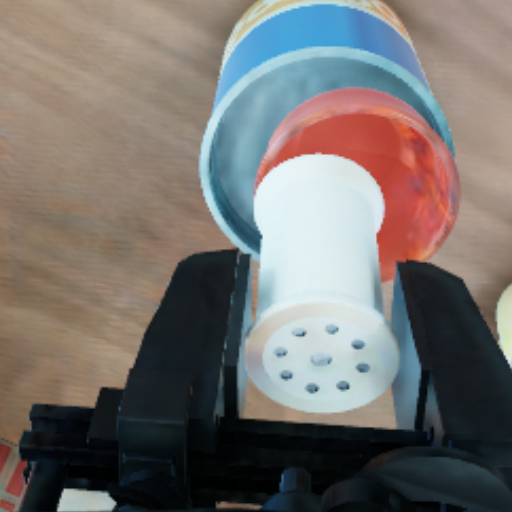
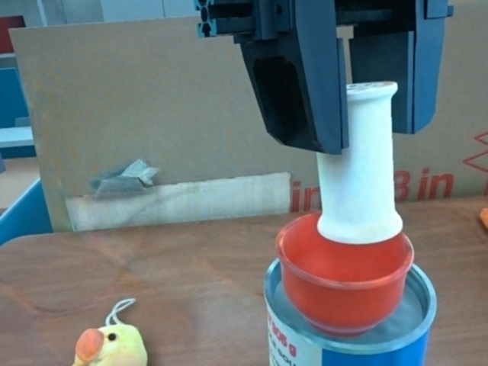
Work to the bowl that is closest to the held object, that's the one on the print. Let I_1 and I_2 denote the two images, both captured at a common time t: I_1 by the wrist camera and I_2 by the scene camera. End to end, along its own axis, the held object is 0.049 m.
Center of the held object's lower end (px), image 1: (318, 207)
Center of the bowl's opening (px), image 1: (356, 200)
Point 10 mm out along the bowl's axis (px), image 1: (358, 220)
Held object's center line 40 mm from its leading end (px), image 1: (320, 327)
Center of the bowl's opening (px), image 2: (342, 242)
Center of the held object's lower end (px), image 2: (358, 226)
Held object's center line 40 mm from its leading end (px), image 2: (351, 115)
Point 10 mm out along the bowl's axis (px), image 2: (343, 217)
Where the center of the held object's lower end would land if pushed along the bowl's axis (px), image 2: (358, 233)
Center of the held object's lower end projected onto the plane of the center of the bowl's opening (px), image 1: (317, 201)

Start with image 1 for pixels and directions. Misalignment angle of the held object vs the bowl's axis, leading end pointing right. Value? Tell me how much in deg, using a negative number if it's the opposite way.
2

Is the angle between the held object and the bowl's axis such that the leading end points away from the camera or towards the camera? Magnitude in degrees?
Towards, 9°

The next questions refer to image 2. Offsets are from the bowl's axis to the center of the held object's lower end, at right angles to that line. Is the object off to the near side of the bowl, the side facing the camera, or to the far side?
far
